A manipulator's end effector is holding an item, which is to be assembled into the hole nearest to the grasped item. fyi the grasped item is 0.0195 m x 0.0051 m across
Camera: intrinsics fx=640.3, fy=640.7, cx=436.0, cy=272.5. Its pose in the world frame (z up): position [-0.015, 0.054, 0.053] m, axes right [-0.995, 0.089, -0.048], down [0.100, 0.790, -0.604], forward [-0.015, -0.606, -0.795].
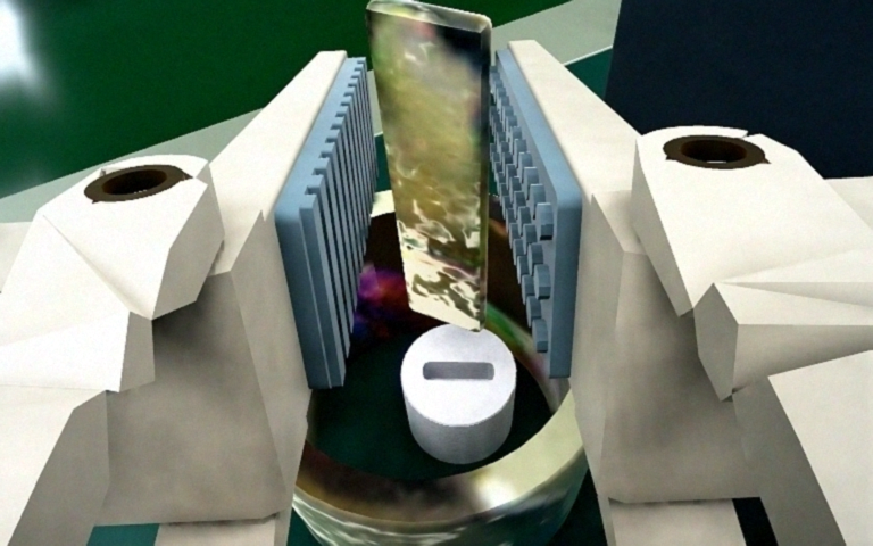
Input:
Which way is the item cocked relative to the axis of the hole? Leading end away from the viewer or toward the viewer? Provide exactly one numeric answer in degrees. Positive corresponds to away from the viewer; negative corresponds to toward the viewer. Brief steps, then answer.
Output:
If it were straight, the item would be seen about 33° from end-on
It's seen about 33° from end-on
Its rear end leans 33 - 33 = 0°
Answer: 0
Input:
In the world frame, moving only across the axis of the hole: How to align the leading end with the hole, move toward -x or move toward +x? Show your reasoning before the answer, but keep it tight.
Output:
Move to the right ≈ 2.0 mm, along [-1.00, 0.06, 0.00]
Move away from the viewer ≈ 0.5 mm, along [-0.06, -1.00, 0.00]
x: 2.0 × -1.0 + 0.5 × -0.06 = -2.0 mm
Answer: -x
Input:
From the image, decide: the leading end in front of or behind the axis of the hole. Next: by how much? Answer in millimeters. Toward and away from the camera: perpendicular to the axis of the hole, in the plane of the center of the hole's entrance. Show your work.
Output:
Leading end at (447, 315), hole at (458, 371)
Gap along the axis ≈ 29.2 mm
Pushed straight in, it lands at (451, 373)
Its miss has a component of 1.6 px toward the viewer
Scale that way ≈ 3.16 px/mm
Offset = 1.6 / 3.16 = 0.5 mm
Answer: 0.5 mm in front
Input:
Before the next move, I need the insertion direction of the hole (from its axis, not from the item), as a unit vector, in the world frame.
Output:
[0.00, 0.00, -1.00]
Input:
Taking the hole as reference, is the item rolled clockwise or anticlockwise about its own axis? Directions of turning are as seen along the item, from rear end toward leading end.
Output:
Clockwise
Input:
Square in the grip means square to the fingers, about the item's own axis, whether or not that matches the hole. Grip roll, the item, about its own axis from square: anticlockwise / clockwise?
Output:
Clockwise
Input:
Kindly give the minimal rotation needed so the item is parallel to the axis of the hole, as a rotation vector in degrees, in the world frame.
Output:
[1, 0, 0]
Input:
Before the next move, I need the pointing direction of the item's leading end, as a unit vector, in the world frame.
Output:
[0.00, -0.01, -1.00]
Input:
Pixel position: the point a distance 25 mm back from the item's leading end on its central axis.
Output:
(443, 252)
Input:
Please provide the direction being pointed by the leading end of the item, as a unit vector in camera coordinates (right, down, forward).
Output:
[0.05, 0.60, 0.80]
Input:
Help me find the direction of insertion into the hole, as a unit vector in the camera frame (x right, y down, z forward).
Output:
[0.05, 0.60, 0.80]
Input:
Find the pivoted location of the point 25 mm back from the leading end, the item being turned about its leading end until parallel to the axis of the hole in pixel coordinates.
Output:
(443, 251)
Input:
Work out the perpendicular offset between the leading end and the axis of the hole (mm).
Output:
2.1
